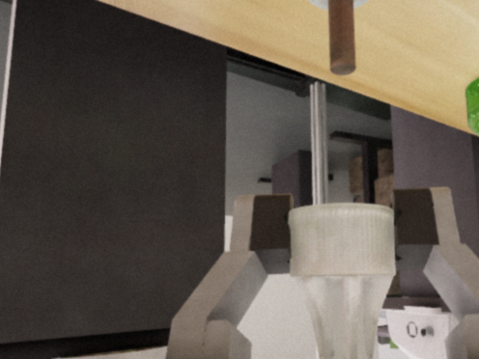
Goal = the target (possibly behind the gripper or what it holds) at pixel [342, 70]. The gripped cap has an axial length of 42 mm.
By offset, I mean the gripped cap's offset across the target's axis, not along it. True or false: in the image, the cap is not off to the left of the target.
False
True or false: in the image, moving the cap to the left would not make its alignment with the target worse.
False
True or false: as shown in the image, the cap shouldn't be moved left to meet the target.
True
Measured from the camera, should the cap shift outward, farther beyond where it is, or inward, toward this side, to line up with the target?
Inward
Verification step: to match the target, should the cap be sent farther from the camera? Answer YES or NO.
NO
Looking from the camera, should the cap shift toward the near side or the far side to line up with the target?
Near side
